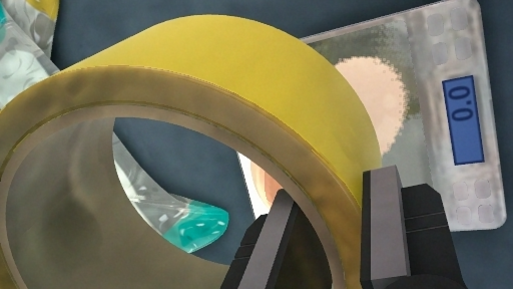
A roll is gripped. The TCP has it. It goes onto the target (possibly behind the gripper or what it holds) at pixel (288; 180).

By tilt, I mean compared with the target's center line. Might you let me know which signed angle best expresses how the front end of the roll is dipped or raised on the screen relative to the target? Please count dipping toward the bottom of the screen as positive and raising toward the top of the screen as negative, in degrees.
-6.4°

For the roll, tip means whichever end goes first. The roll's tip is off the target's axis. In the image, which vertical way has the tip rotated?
Up

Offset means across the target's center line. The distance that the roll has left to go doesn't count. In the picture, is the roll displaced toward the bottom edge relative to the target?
No

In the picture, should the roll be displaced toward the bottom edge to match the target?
Yes

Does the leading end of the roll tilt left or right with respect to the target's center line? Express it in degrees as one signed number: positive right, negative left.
-9.4

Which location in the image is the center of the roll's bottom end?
(224, 170)

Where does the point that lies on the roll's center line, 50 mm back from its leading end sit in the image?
(163, 270)

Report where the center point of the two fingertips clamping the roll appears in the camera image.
(347, 230)

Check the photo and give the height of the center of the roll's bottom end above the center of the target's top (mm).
34.4 mm

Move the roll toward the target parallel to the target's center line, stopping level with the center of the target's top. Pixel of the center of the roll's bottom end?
(262, 139)
